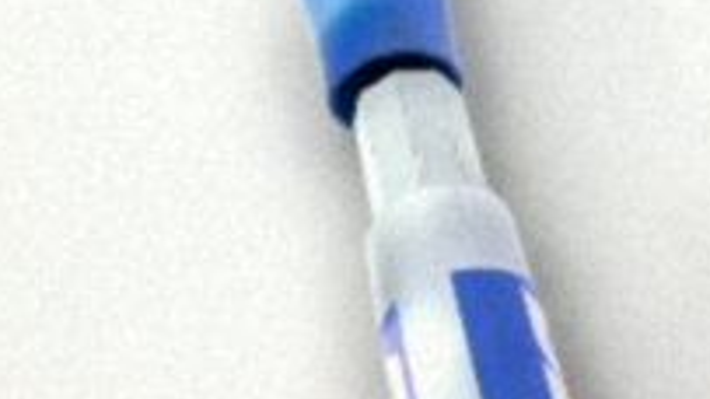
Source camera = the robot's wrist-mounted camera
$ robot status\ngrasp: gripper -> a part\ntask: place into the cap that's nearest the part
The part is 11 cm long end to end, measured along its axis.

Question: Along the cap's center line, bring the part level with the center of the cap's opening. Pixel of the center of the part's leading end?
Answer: (406, 101)

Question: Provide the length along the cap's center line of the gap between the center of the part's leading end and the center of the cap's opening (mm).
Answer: 1

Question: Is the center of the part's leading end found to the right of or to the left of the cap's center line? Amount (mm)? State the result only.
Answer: 1 mm right

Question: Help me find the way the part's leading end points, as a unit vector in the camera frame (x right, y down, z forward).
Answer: [-0.20, -0.72, 0.66]

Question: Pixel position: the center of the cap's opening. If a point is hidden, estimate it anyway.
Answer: (395, 94)

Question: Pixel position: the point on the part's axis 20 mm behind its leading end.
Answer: (440, 240)

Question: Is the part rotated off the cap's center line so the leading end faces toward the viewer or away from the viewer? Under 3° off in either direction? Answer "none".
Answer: away

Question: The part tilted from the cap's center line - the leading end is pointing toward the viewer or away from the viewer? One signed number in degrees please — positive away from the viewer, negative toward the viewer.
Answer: +4

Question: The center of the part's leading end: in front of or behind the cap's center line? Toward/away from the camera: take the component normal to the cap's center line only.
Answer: behind

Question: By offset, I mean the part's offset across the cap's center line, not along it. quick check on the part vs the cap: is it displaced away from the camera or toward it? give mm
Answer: away from the camera, 2 mm

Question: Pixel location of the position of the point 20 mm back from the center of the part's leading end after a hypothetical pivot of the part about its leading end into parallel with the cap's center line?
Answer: (438, 249)

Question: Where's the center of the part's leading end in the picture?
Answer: (407, 108)

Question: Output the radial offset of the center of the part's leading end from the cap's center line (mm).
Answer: 2
